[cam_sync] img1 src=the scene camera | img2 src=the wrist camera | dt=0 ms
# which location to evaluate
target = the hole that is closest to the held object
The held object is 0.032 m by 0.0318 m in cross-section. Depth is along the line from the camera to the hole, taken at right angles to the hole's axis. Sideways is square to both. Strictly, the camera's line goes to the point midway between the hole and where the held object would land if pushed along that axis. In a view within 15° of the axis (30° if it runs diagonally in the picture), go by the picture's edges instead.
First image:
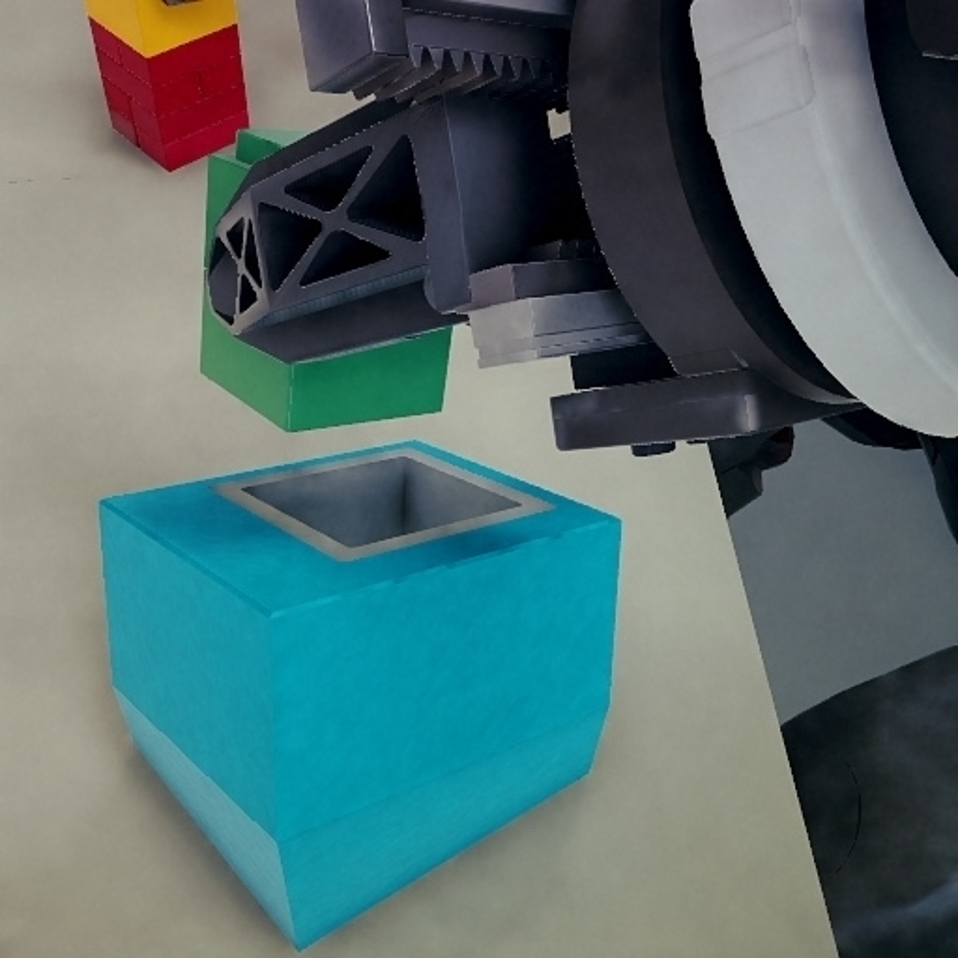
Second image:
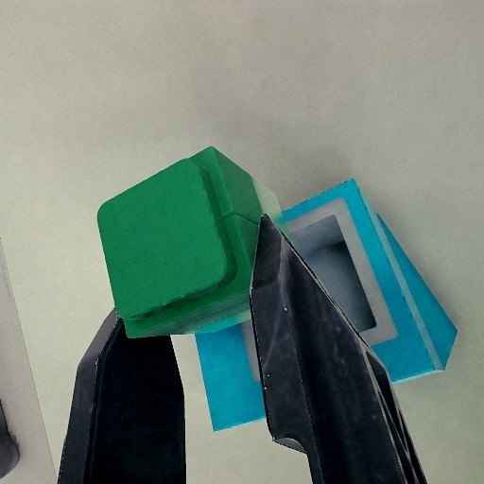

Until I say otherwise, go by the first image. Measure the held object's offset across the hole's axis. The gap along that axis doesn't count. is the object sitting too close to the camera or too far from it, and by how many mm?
too far from the camera, 2.0 mm
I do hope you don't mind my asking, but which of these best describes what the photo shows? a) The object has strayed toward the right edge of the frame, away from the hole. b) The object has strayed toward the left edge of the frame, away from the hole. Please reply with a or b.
b
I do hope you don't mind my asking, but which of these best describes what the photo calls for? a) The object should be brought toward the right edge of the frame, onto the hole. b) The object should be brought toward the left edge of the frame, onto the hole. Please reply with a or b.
a
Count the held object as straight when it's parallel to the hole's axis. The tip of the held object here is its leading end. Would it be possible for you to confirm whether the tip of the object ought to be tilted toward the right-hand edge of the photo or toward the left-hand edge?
It ought to be tilted toward the right-hand edge.
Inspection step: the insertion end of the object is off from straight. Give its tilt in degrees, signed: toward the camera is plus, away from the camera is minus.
-5°
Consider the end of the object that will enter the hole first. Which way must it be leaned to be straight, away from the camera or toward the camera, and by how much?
Toward the camera, 5°
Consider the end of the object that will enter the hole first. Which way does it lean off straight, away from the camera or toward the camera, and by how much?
Away from the camera, 5°
